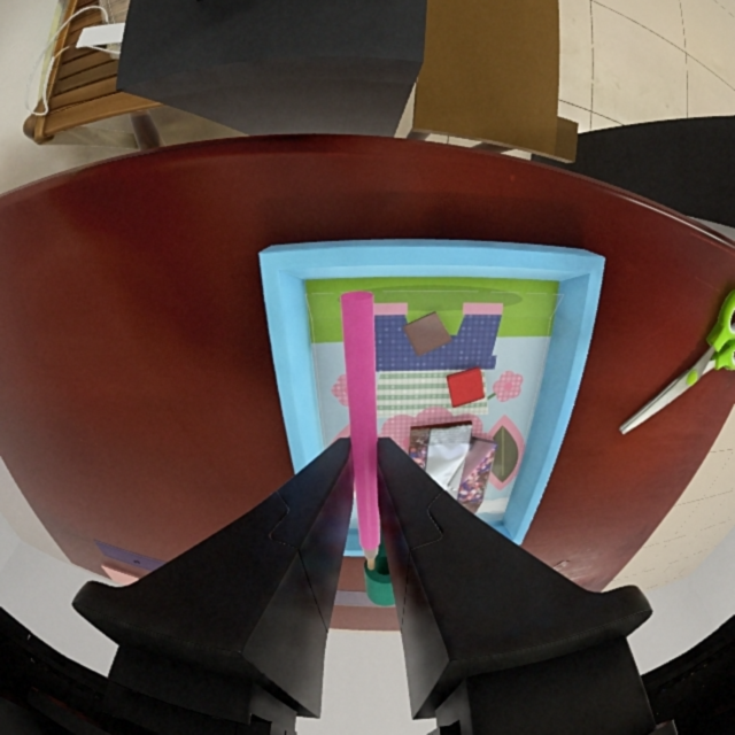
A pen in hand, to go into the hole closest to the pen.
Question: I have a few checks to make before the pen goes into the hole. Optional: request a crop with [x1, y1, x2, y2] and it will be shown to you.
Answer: [300, 510, 420, 630]
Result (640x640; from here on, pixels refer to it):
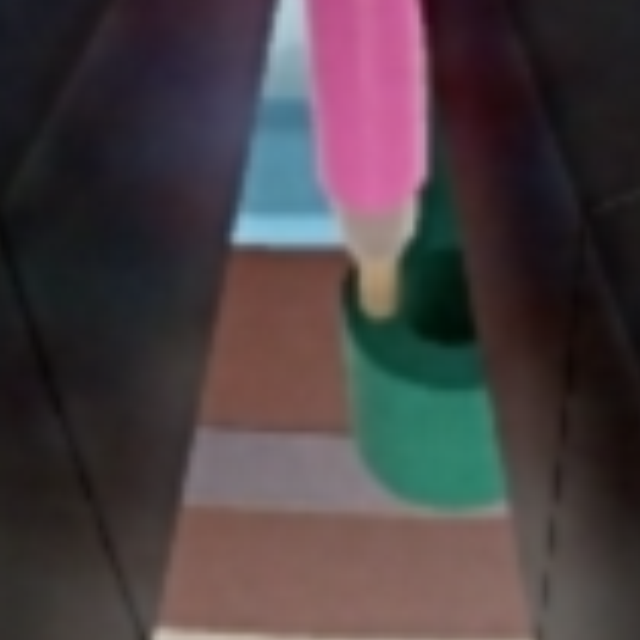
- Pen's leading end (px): (380, 304)
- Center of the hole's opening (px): (455, 295)
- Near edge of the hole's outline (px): (458, 346)
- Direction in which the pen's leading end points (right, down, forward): [0.04, 0.88, 0.47]
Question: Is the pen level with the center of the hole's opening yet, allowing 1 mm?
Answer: Yes
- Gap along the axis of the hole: 0.7 mm
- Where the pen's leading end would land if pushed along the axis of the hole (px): (380, 308)
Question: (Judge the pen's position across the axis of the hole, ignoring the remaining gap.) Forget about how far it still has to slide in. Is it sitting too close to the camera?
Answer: Yes
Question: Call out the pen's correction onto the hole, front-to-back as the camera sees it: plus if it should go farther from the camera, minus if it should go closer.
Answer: +0.9 mm
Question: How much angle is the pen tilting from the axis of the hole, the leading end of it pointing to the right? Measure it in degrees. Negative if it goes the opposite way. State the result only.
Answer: 0
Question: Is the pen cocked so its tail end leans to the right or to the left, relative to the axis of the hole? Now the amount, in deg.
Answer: 0°
